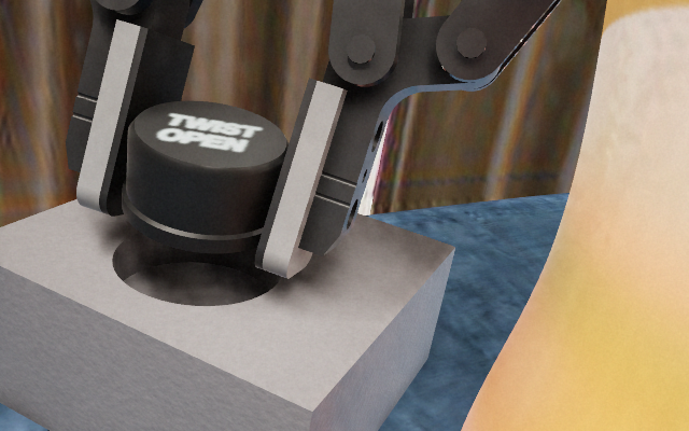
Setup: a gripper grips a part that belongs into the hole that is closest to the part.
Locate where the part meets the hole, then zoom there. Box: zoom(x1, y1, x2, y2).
zoom(70, 100, 360, 390)
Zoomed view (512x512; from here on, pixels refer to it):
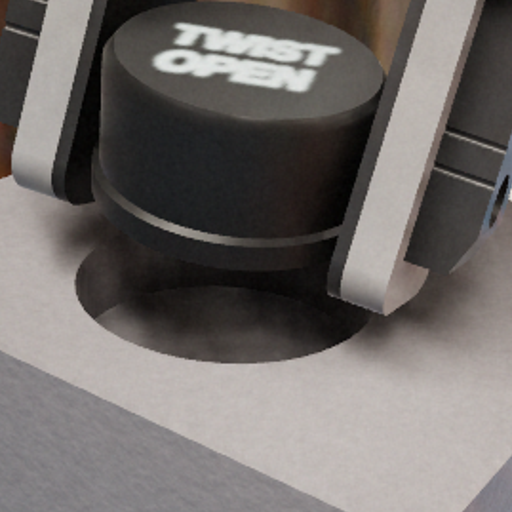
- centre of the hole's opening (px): (229, 283)
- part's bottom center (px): (239, 189)
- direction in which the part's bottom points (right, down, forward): [-0.20, 0.84, 0.49]
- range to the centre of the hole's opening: 15.0 cm
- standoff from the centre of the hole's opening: 13 mm
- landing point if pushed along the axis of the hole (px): (231, 284)
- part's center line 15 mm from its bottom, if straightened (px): (249, 67)
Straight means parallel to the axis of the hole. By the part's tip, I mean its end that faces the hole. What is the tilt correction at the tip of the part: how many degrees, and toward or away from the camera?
6.5° toward the camera
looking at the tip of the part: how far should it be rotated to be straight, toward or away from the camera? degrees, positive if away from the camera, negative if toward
-6.5°
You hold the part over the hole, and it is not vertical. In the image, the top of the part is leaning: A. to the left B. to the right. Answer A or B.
B
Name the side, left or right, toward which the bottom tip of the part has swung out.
left
